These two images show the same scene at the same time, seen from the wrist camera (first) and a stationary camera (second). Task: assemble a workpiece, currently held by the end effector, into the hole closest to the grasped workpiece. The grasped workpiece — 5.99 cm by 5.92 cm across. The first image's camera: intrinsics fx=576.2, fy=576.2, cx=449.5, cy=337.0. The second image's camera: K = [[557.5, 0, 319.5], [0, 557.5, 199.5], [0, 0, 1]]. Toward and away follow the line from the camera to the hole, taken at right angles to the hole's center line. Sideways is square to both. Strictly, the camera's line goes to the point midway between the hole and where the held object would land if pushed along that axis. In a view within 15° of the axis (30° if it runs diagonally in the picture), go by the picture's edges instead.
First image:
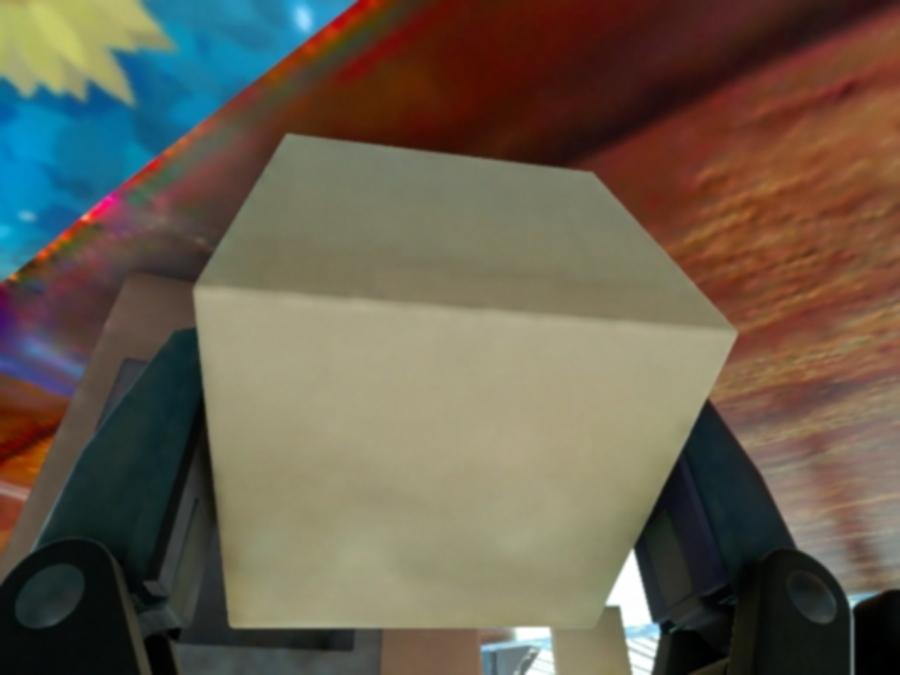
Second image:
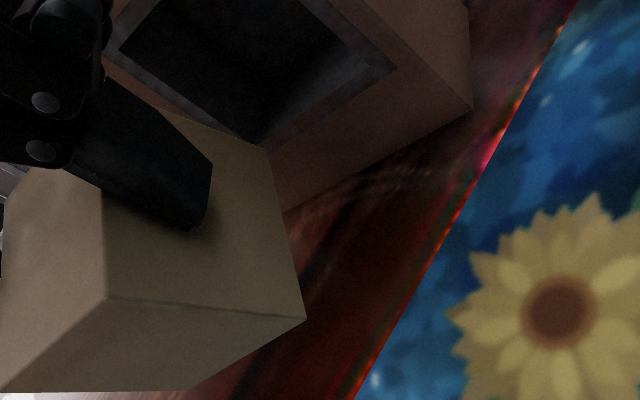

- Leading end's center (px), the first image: [414, 489]
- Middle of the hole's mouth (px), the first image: [241, 507]
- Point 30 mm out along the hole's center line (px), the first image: [251, 455]
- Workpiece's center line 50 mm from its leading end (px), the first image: [450, 271]
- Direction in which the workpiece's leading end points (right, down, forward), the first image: [-0.14, 0.83, 0.54]
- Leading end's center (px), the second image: [139, 174]
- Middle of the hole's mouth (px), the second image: [240, 58]
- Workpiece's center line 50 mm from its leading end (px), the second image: [153, 319]
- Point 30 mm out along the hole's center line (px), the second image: [219, 121]
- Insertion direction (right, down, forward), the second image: [0.13, -0.79, 0.60]
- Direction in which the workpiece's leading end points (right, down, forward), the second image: [-0.24, -0.83, 0.51]
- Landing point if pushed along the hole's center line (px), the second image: [173, 94]
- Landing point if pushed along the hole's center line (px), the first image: [370, 546]

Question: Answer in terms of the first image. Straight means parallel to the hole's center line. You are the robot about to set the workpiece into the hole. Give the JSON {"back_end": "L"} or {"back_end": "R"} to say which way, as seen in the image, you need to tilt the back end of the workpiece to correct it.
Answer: {"back_end": "R"}

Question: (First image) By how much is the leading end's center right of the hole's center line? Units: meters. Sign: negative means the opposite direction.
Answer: 0.0332

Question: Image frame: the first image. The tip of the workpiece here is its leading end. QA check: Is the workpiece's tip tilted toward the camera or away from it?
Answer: The tip is tilted 16° toward the camera.

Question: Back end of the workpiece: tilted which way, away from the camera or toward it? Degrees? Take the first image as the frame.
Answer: Away from the camera, 16°
